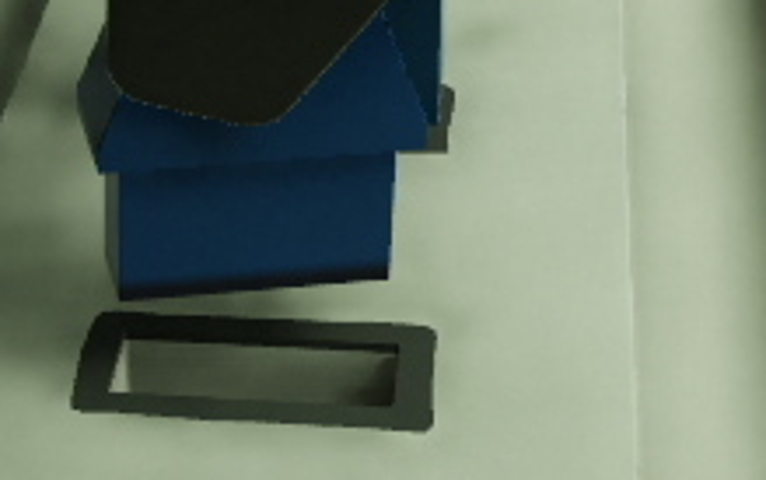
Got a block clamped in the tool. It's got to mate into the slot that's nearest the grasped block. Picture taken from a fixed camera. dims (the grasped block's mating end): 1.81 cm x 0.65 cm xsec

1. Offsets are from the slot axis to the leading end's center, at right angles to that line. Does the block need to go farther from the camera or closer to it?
Closer to the camera, by 2 mm.
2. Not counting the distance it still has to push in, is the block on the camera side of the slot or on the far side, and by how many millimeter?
On the far side, 2 mm.
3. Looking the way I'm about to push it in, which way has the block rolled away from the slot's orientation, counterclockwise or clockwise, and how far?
Counterclockwise, 18°.
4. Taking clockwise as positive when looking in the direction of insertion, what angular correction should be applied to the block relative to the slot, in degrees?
18°
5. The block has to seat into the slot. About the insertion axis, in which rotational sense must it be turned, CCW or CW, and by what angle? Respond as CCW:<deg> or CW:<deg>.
CW:18
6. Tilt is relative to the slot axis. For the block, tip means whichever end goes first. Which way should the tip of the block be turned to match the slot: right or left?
Right
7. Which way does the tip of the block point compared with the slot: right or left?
Left
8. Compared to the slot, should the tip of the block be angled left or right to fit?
Right.
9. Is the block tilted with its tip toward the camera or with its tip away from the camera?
It's tilted 3° with its tip toward the camera.
